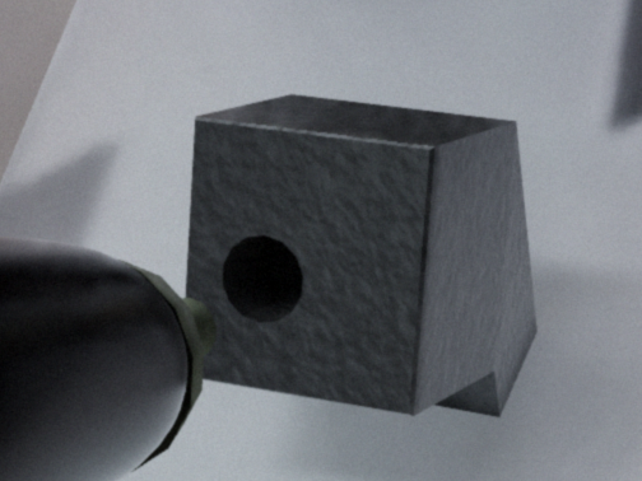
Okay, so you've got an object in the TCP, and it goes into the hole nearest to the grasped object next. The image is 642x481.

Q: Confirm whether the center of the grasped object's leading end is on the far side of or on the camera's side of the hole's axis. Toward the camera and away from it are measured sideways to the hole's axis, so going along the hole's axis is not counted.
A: Far side
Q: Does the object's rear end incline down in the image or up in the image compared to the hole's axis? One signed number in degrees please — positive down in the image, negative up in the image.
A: 1
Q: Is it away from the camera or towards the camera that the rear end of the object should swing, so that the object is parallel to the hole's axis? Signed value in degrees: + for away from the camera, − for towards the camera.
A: -1
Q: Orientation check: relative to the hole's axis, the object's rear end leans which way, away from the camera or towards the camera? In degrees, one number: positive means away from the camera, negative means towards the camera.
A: 1
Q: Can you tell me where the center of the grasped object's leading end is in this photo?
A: x=188, y=328
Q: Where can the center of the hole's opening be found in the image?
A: x=262, y=279
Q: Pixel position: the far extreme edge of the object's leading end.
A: x=162, y=338
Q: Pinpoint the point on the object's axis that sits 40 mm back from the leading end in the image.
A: x=32, y=394
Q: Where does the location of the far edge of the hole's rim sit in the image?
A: x=225, y=293
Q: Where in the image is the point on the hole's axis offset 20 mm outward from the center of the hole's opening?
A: x=198, y=303
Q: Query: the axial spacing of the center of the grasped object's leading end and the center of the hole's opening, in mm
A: 23 mm
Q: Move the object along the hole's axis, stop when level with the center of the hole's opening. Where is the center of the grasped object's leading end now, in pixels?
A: x=262, y=299
